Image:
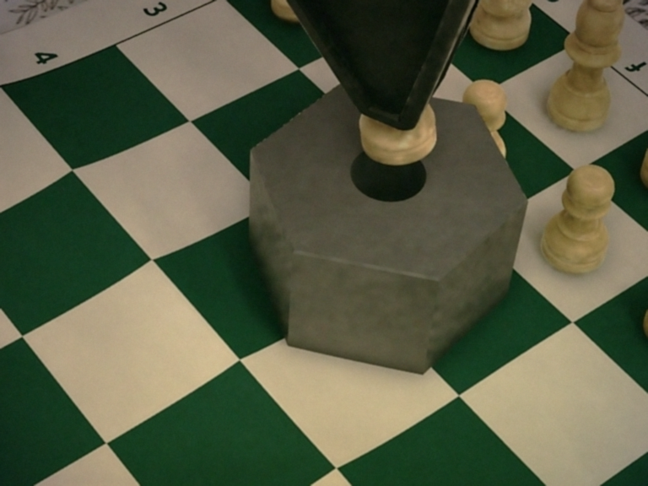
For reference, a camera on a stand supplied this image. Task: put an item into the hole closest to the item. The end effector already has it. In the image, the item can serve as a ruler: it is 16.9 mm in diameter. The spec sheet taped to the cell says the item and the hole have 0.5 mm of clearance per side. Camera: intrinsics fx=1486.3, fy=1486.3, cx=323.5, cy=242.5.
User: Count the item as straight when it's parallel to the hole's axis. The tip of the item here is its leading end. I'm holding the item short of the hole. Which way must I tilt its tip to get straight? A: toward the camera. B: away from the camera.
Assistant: B
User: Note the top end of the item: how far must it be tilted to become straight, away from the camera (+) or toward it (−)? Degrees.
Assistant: -2°
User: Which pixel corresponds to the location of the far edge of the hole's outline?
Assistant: (391,146)
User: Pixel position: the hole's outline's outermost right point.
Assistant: (426,178)
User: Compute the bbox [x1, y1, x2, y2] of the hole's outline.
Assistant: [350, 146, 426, 201]
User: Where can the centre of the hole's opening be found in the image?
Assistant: (388,173)
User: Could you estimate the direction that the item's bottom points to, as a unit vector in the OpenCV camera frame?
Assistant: [0.11, 0.68, 0.72]
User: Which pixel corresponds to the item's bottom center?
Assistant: (399,140)
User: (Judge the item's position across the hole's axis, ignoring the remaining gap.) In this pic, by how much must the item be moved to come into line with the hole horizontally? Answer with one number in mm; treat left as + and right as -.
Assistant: +1.5 mm
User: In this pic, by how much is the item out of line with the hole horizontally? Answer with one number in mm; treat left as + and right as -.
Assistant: -1.5 mm
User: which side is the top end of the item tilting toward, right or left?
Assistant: left
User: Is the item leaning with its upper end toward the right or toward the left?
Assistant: Its upper end is leaning toward the left.
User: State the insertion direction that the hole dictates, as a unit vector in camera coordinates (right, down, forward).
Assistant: [-0.05, 0.65, 0.76]
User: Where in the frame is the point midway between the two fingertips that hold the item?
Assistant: (365,76)
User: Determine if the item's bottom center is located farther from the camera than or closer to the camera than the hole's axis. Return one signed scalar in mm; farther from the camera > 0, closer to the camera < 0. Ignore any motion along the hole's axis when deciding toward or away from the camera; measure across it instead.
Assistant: -0.8
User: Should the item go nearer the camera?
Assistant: No
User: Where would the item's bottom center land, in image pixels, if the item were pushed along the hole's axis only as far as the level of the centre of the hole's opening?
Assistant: (394,176)
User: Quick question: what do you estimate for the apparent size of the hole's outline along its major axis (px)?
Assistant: 77 px
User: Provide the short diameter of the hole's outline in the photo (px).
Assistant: 56 px
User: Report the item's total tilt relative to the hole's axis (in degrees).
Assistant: 10 degrees
